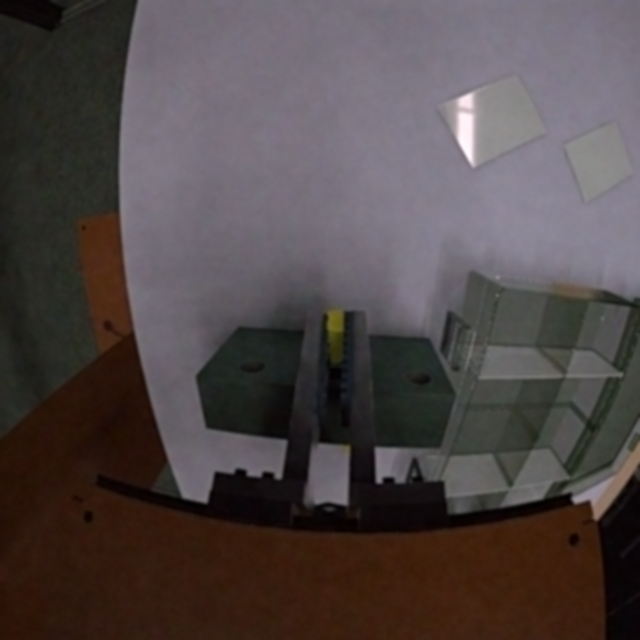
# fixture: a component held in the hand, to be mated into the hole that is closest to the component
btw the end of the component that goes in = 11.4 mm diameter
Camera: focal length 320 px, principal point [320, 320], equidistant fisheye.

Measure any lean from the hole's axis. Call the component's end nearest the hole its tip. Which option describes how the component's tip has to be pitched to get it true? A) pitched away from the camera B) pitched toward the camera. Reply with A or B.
B

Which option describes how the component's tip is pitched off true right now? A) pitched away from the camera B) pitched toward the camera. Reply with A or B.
A

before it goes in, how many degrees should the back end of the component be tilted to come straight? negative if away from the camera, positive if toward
-23.6°

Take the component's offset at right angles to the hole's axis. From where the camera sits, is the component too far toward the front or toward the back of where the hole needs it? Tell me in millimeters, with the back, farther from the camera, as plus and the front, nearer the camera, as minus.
+3.9 mm
